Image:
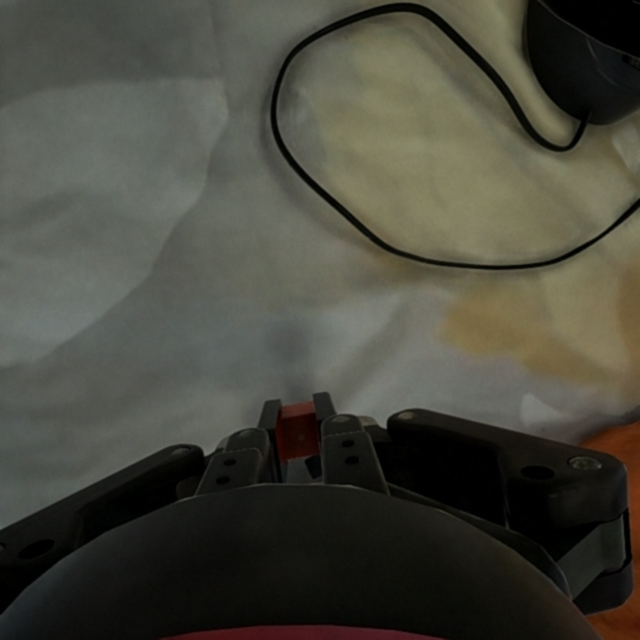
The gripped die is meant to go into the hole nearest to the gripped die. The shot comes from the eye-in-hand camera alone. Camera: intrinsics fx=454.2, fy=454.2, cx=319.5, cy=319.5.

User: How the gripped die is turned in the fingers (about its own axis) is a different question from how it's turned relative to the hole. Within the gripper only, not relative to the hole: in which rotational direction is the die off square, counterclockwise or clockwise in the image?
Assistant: Counterclockwise

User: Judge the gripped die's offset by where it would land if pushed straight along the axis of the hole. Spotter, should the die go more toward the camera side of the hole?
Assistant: No

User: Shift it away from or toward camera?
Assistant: Away

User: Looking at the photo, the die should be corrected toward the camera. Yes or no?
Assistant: No

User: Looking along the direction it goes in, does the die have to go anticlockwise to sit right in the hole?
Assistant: Yes

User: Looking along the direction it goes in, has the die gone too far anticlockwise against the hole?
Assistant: No

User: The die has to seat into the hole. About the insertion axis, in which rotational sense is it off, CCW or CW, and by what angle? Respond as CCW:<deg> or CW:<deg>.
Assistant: CW:5

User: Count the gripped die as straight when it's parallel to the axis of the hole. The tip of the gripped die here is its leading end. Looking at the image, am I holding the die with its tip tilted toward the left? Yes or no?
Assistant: Yes

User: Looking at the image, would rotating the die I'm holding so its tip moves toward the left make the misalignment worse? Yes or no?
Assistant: Yes

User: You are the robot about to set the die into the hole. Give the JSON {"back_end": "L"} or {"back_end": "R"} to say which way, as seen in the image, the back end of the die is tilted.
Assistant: {"back_end": "R"}

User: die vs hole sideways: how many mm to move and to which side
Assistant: 7.3 mm, right
